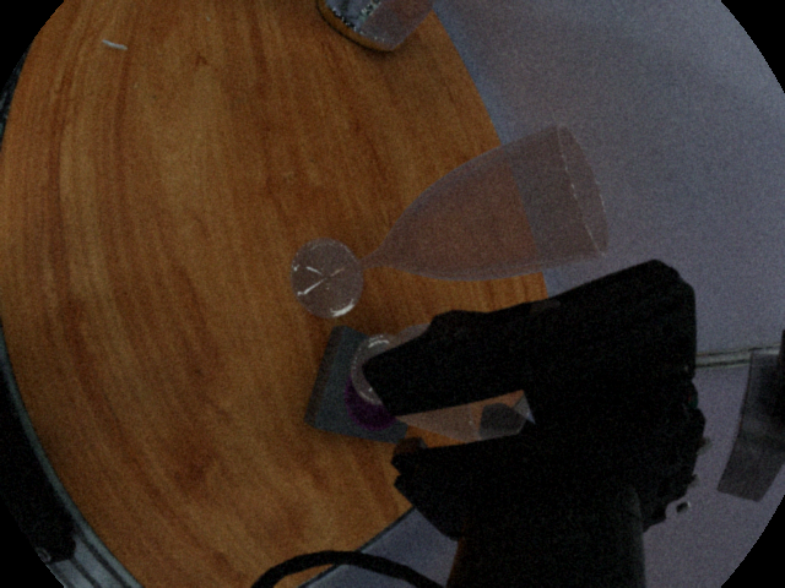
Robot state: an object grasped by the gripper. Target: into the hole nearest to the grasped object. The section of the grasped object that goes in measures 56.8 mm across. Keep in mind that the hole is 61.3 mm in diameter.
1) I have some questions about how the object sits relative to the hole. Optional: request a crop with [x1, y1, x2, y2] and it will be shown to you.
[270, 250, 500, 480]
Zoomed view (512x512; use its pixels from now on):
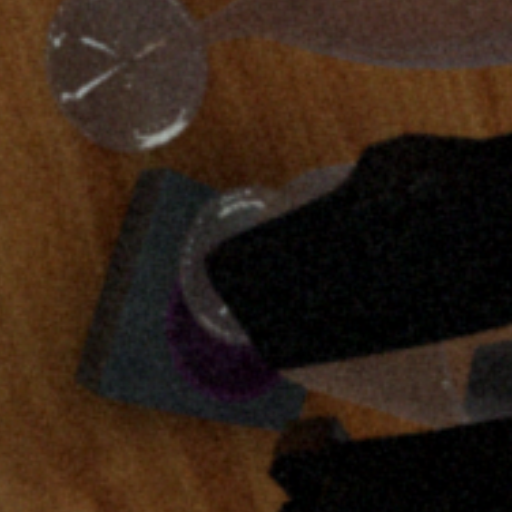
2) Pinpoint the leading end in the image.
(247, 265)
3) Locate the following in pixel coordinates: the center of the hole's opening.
(243, 317)
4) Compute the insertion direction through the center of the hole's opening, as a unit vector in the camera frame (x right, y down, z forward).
[-0.61, 0.12, 0.78]
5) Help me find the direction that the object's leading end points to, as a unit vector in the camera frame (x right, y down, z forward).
[-0.60, 0.11, 0.79]
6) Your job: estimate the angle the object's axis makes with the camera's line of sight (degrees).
35 deg
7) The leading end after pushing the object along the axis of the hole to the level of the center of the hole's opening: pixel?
(224, 262)
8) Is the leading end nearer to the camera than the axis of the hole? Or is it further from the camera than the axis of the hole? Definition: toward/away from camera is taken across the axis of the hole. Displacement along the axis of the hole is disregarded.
Nearer
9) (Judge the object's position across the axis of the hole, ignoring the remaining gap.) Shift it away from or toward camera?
Away
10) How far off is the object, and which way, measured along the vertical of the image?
19.5 mm toward the top
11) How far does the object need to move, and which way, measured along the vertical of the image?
19.5 mm toward the bottom
